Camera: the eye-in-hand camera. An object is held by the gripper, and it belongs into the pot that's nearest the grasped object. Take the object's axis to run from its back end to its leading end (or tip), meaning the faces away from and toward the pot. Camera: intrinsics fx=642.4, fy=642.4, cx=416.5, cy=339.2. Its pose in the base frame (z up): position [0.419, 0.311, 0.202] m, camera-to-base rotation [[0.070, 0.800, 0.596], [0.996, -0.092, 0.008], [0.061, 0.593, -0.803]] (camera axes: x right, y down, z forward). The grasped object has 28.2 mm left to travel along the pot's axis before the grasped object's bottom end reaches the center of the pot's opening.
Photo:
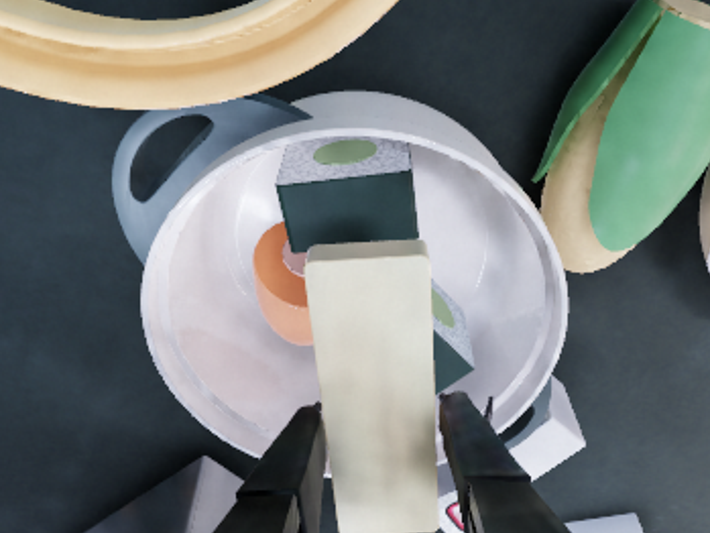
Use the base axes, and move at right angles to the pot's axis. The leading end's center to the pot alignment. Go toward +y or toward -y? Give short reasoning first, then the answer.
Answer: Move to the right ≈ -4.9 mm, along [0.11, 0.99, 0.00]
Move away from the viewer ≈ 4.7 mm, along [0.99, -0.11, 0.00]
y: -4.9 × 0.99 + 4.7 × -0.11 = -5.4 mm
Answer: -y

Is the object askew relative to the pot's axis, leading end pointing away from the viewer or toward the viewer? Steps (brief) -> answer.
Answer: Leading end at (379, 390)
10 mm back along its center line: (379, 415)
If it were straight, that would be at (380, 419)
The difference has a component of 4.4 px toward the viewer
At about 3.24 px/mm, that's 4.4 / 3.24 = 1.4 mm
Its back end leans asin(1.4 / 10) = 8° that way, so its leading end points away from the viewer
Answer: Away

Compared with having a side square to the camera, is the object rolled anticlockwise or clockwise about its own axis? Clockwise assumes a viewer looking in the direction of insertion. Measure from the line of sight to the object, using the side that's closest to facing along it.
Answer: Anticlockwise

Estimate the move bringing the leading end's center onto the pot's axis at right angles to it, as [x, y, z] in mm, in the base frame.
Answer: [4.1, -5.4, 0.0]

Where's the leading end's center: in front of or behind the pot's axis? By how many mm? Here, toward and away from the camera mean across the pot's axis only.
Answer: 4.7 mm in front

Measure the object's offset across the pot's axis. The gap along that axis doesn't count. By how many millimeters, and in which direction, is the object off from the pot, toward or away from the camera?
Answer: 4.7 mm toward the camera

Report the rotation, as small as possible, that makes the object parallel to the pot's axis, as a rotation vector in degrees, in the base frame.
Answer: [0, 8, 0]
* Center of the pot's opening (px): (360, 337)
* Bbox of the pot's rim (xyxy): [147, 135, 560, 474]
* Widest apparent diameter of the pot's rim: 414 px
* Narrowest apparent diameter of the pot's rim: 338 px
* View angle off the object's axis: 33°
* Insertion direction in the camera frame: [-0.06, -0.59, 0.80]
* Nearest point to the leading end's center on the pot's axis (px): (358, 405)
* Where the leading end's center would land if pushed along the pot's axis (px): (377, 323)
